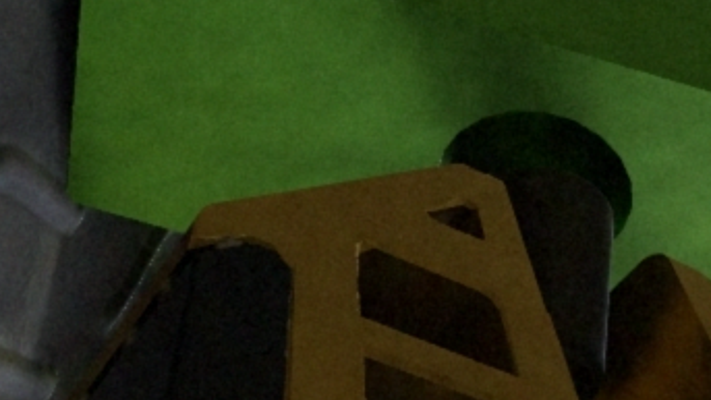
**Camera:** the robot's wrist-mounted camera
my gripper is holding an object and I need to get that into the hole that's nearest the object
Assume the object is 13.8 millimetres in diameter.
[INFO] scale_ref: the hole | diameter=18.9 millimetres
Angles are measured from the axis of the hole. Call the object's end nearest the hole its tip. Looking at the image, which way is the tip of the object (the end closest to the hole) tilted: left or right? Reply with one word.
left
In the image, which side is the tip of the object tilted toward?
Left
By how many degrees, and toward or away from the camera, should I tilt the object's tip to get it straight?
7.9 degrees, away from the camera.
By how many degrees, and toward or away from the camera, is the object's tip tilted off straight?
7.9 degrees, toward the camera.
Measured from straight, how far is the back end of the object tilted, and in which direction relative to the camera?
7.9°, away from the camera
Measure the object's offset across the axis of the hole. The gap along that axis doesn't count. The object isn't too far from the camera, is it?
No, it isn't.
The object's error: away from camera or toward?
Toward the camera.
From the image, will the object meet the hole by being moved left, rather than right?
Yes
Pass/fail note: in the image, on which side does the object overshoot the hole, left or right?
Right
